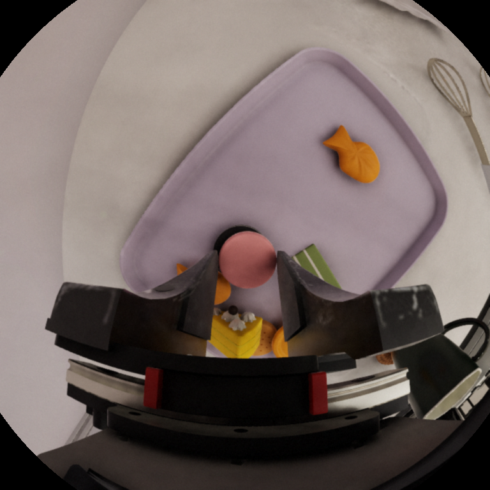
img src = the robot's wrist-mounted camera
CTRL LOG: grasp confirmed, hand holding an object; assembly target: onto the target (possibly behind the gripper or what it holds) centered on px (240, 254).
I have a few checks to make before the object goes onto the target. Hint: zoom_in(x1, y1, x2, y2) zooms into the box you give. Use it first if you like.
zoom_in(180, 210, 290, 320)
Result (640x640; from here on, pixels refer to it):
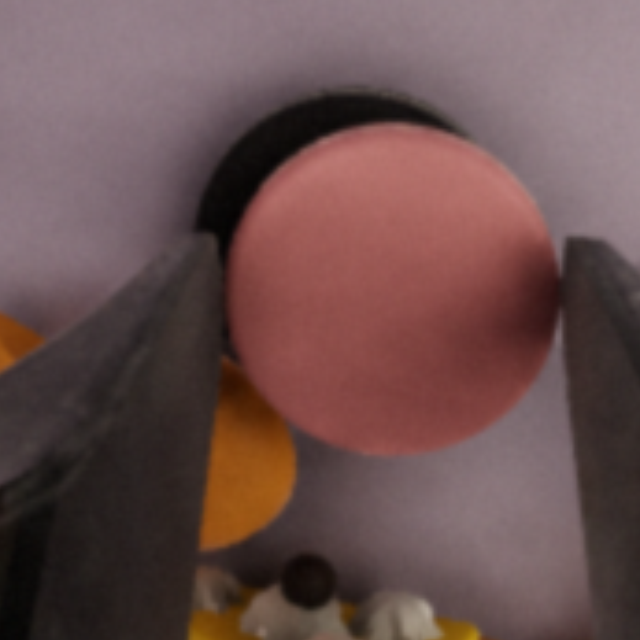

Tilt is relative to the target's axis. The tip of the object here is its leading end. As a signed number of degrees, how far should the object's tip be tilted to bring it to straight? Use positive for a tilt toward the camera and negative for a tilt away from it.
+4°
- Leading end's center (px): (393, 280)
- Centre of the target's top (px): (351, 260)
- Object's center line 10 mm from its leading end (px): (391, 300)
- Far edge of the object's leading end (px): (363, 426)
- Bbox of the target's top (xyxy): [192, 99, 513, 407]
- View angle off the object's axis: 15°
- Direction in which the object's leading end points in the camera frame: [0.03, -0.20, 0.98]
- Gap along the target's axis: 5 mm
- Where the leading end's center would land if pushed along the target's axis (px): (394, 268)
